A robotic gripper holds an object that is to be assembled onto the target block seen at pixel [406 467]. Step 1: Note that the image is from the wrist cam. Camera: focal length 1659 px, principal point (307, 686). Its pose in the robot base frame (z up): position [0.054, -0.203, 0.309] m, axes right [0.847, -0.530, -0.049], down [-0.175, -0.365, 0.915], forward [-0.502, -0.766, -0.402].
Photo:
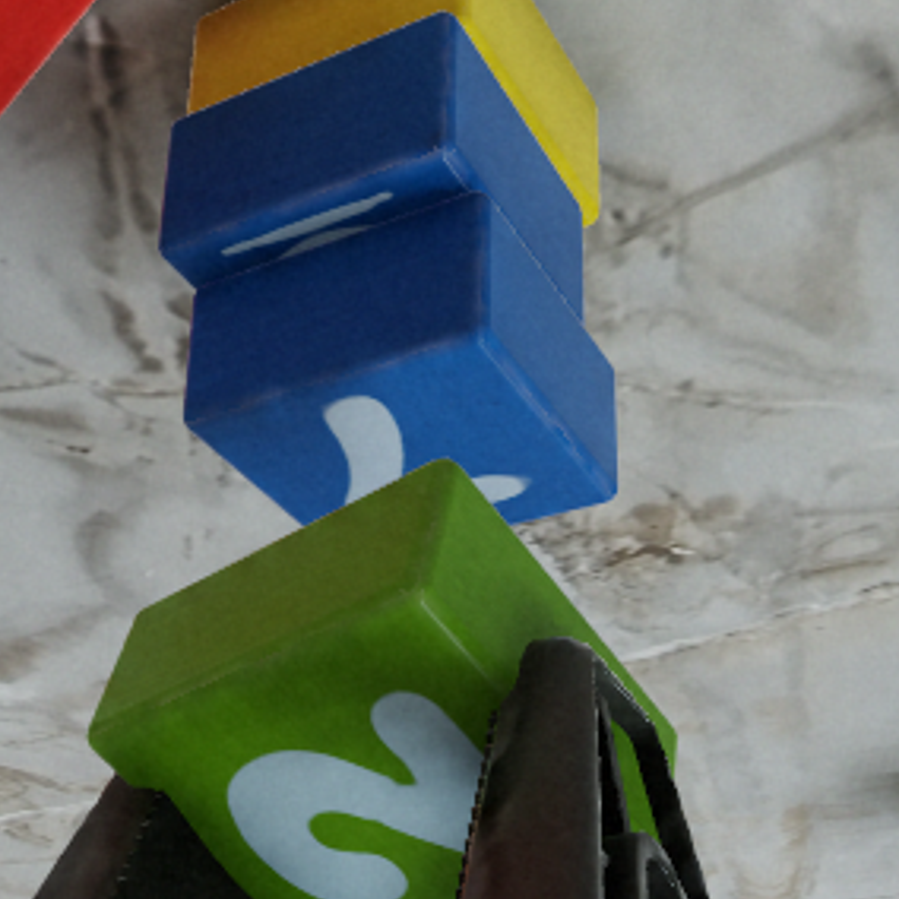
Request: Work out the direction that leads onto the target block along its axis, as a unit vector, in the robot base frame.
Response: [0.00, 0.00, -1.00]
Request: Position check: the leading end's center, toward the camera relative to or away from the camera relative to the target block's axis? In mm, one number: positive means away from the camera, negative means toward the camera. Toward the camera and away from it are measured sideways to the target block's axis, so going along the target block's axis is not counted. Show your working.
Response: Leading end at (405, 668), target block at (406, 467)
Gap along the axis ≈ 24.4 mm
Pushed straight on, it lands at (413, 381)
Its miss has a component of 86.0 px toward the camera
Scale that way ≈ 6.76 px/mm
Offset = 86.0 / 6.76 = 12.7 mm
Answer: -12.7
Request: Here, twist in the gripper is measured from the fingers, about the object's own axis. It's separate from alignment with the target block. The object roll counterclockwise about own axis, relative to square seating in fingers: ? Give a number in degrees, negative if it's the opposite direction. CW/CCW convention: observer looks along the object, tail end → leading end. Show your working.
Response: Across its leading end, its midline runs from (280, 530) to (517, 791)
Square in the fingers, that would run from (312, 517) to (486, 799)
So it's rolled about 11° counterclockwise
Answer: 11
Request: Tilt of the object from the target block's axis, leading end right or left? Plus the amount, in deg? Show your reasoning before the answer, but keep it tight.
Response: Leading end at (405, 668)
10 mm back along its center line: (380, 769)
If it were straight, that would be at (401, 799)
The difference has a component of 22.1 px left
At about 14.66 px/mm, that's 22.1 / 14.66 = 1.5 mm
Its tail end leans asin(1.5 / 10) = 9° that way, so its leading end points right
Answer: 9° right
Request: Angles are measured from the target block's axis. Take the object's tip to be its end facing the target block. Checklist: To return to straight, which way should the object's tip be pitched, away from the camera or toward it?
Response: The tip should be pitched 22° toward the camera.
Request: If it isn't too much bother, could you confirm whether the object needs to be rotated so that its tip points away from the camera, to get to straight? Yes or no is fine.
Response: No
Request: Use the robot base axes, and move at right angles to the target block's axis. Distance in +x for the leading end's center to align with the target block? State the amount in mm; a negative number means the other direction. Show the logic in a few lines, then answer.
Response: Move right ≈ -0.4 mm, along [0.87, -0.49, 0.00]
Move away from the camera ≈ 12.7 mm, along [-0.49, -0.87, 0.00]
x: -0.4 × 0.87 + 12.7 × -0.49 = -6.6 mm
Answer: -6.6
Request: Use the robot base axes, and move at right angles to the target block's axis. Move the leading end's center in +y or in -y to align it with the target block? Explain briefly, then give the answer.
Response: Move right ≈ -0.4 mm, along [0.87, -0.49, 0.00]
Move away from the camera ≈ 12.7 mm, along [-0.49, -0.87, 0.00]
y: -0.4 × -0.49 + 12.7 × -0.87 = -10.9 mm
Answer: -y
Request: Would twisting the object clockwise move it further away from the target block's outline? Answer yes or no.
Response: No
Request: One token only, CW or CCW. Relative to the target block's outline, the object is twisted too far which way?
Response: CCW
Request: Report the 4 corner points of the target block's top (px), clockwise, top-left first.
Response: (174, 429), (481, 332), (626, 503), (348, 571)
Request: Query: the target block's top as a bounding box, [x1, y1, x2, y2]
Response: [174, 332, 626, 571]
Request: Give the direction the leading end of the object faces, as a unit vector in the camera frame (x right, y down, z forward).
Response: [0.21, -0.69, 0.69]
